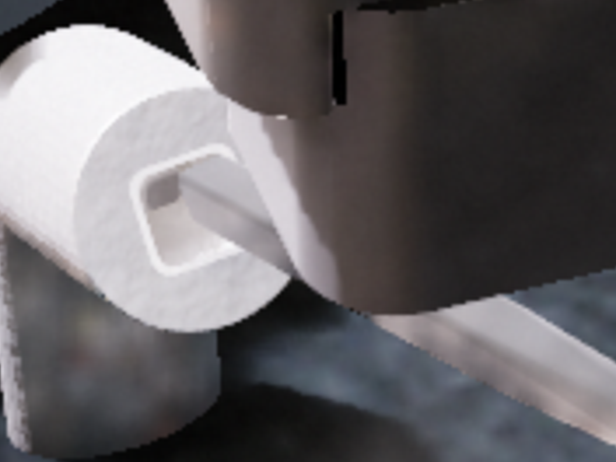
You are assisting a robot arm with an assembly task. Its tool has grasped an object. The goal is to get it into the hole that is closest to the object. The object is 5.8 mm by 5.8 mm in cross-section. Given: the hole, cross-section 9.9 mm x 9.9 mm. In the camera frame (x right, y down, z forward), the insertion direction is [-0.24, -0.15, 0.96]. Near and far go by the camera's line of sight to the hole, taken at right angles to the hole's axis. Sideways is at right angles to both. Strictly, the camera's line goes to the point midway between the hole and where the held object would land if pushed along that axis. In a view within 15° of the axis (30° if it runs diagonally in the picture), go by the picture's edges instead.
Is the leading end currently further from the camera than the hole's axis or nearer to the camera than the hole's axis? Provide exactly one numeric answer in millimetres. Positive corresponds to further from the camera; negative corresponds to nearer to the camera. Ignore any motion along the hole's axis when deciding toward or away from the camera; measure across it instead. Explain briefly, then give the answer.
Leading end at (209,188), hole at (193,209)
Gap along the axis ≈ 11.5 mm
Pushed straight in, it lands at (182,172)
Its miss has a component of 29.0 px nearer to the camera
Scale that way ≈ 9.51 px/mm
Offset = 29.0 / 9.51 = 3.0 mm
Answer: -3.0

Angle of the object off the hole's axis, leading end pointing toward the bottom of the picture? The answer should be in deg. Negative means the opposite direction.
1

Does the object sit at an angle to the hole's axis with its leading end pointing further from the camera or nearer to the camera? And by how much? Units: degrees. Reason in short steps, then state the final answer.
If it were straight, the object would be seen about 16° from end-on
It's seen about 15° from end-on
Its tail end leans 16 - 15 = 1° nearer to the camera, so its leading end points further from the camera
Answer: 1° further

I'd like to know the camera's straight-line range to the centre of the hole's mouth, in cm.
58.4 cm

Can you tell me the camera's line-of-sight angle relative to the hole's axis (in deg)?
16
